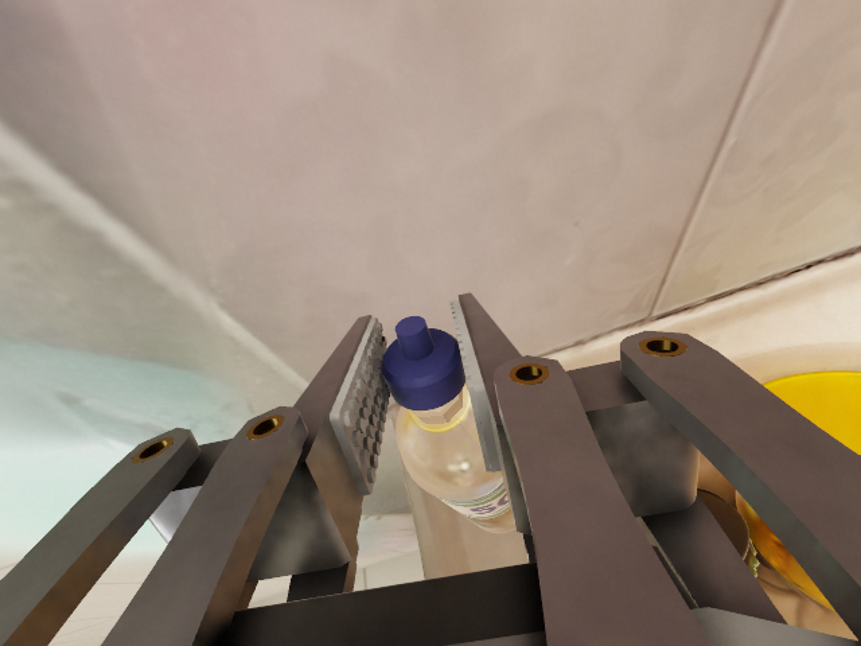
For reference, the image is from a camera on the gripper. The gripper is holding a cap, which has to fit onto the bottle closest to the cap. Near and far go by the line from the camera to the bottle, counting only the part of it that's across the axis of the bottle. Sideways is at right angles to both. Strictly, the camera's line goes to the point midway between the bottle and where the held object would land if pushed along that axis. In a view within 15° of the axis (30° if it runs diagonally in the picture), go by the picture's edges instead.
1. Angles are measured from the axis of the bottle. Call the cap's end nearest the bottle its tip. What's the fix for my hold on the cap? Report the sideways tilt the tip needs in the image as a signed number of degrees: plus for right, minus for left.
9.5°

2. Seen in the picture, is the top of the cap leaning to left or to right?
right

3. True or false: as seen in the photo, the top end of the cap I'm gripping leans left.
False

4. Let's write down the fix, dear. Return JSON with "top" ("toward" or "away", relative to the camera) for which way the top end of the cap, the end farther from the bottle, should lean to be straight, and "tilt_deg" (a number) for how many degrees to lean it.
{"top": "toward", "tilt_deg": 12.5}

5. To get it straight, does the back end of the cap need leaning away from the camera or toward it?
Toward the camera
